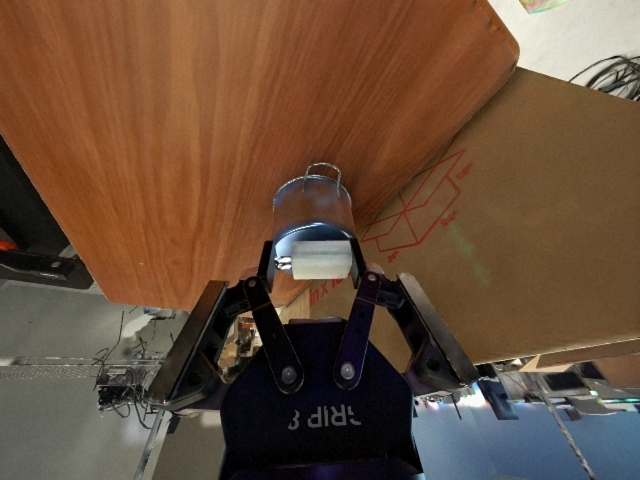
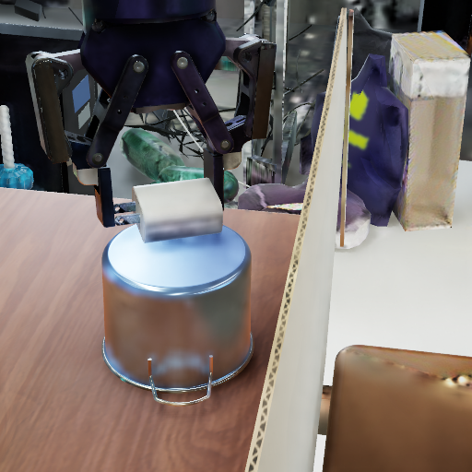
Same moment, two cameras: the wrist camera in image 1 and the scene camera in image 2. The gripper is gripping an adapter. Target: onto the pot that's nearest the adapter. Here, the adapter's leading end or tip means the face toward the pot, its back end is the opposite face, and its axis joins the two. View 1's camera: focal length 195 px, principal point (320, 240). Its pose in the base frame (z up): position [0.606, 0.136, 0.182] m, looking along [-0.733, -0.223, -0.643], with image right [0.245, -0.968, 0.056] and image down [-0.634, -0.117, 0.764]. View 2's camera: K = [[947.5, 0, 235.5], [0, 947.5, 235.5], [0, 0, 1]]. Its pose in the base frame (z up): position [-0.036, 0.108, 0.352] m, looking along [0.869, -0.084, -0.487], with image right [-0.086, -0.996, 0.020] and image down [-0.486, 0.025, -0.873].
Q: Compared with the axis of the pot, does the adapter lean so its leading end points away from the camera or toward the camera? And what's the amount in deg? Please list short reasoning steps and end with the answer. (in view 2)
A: Leading end at (176, 225)
20 mm back along its center line: (176, 198)
If it were straight, that would be at (176, 196)
The difference has a component of 1.7 px toward the camera
At about 0.76 px/mm, that's 1.7 / 0.76 = 2.2 mm
Its back end leans asin(2.2 / 20) = 6° that way, so its leading end points away from the camera
Answer: 6 deg away

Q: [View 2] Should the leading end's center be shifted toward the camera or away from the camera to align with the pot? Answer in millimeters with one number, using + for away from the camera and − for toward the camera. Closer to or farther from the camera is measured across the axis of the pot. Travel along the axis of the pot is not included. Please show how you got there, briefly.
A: View 2: leading end at (176, 225), pot at (178, 249)
View 1: leading end at (320, 249), pot at (315, 256)
Let g be the gap along the axis, d the offset away from view 2's camera, and s the offset to the right in view 2
s ≈ -0.7 mm
In view 2 it looks 14.4 mm out along the axis: 0.87 g + 0.5 d = 14.4
In view 1 it looks -6.4 mm out along the axis: 0.82 g - 0.55 d + 0.16 s = -6.4
Solving: g = 5.4 mm, d = 19.4 mm
Answer: -19.4

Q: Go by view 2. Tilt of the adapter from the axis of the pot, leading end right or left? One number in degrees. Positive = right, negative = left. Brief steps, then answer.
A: Leading end at (176, 225)
20 mm back along its center line: (176, 198)
If it were straight, that would be at (176, 196)
The difference has a component of 0.6 px right
At about 1.68 px/mm, that's 0.6 / 1.68 = 0.4 mm
Its back end leans asin(0.4 / 20) = 1° that way, so its leading end points left
Answer: -1

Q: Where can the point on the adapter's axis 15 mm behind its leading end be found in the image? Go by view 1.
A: (320, 264)

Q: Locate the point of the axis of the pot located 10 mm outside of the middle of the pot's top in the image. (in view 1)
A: (315, 265)

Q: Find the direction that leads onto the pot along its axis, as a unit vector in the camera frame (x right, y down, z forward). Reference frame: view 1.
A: [-0.06, -0.76, 0.64]

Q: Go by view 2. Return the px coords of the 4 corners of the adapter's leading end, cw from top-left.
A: (133, 216), (207, 206), (220, 235), (144, 245)

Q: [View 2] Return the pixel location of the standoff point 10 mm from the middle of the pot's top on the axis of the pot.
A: (178, 234)

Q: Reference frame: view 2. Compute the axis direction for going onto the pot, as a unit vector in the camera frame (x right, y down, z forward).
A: [-0.02, 0.87, 0.49]

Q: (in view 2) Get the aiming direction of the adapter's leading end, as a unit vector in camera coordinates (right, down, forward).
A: [-0.04, 0.81, 0.58]

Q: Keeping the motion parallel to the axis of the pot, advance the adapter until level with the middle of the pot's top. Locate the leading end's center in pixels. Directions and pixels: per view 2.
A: (176, 233)

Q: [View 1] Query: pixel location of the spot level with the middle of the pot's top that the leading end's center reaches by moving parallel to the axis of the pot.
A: (319, 244)
